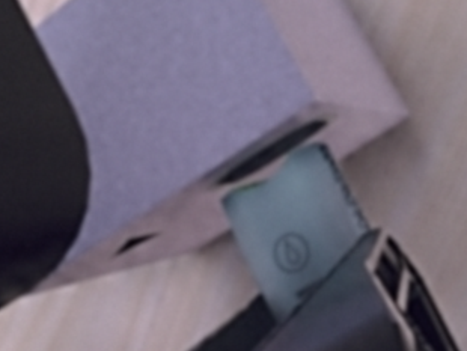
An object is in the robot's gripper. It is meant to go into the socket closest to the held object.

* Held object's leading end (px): (273, 172)
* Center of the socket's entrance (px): (272, 153)
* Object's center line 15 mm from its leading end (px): (305, 239)
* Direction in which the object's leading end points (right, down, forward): [-0.44, -0.85, 0.28]
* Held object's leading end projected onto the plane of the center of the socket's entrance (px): (265, 156)
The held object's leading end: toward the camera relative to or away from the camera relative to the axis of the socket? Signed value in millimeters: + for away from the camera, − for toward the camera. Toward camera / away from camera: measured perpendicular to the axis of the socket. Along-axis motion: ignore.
-0.7
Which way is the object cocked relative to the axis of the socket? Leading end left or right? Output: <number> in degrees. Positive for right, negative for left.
+2
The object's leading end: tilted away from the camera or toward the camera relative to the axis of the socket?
Away
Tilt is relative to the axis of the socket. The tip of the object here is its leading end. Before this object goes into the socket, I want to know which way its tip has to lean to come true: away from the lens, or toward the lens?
Toward the lens
